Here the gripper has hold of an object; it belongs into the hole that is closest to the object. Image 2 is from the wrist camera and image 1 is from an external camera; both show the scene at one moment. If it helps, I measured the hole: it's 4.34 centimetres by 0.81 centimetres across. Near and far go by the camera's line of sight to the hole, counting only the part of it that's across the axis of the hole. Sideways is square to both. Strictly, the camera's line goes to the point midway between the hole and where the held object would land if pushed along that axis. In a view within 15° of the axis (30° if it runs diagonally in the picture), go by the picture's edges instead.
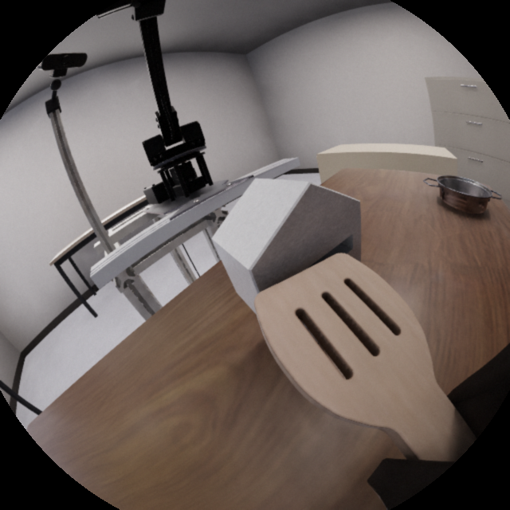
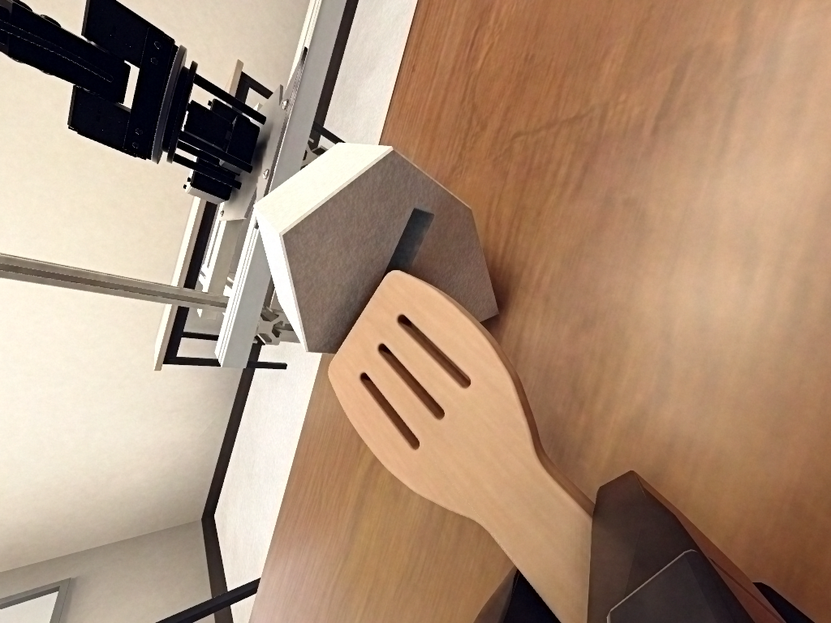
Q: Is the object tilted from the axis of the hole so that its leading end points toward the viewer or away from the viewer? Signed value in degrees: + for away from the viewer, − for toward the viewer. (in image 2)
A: -14
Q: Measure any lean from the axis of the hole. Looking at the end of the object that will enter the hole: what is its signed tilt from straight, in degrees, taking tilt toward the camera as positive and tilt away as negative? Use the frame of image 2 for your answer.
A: 14°
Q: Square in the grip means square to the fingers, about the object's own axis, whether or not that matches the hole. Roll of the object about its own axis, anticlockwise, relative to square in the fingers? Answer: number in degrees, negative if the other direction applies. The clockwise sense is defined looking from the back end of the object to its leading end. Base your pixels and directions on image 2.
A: 0
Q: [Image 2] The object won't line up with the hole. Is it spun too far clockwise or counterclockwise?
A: It's spun 4° too far clockwise.
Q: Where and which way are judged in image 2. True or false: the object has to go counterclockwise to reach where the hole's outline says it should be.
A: True.
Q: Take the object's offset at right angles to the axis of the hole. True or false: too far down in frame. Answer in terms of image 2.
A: True
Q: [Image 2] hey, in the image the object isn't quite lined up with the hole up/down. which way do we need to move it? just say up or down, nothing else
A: up
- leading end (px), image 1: (301, 277)
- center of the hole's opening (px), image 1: (322, 265)
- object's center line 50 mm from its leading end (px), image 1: (403, 396)
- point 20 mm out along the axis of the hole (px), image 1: (362, 286)
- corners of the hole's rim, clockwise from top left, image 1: (279, 287), (352, 233), (352, 248), (284, 302)
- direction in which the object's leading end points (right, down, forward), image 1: [-0.43, -0.57, 0.70]
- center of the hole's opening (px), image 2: (394, 275)
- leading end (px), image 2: (364, 321)
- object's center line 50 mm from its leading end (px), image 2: (498, 470)
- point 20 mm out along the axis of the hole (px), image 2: (434, 303)
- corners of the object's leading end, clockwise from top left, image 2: (389, 266), (404, 273), (342, 367), (324, 368)
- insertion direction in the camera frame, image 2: [-0.56, -0.45, 0.70]
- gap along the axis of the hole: 4.7 mm
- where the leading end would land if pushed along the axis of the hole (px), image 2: (357, 314)
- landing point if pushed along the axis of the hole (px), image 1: (292, 271)
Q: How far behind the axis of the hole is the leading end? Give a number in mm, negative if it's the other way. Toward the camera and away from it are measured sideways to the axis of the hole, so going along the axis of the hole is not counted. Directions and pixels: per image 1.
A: -14.5
